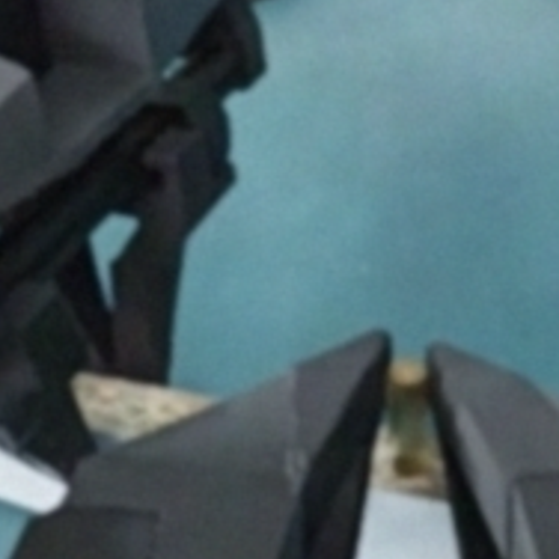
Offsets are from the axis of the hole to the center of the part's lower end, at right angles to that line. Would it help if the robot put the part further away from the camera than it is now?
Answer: No

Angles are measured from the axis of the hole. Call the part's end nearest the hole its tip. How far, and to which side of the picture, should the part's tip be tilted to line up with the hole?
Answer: 11° to the right

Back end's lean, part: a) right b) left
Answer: a

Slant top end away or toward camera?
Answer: away
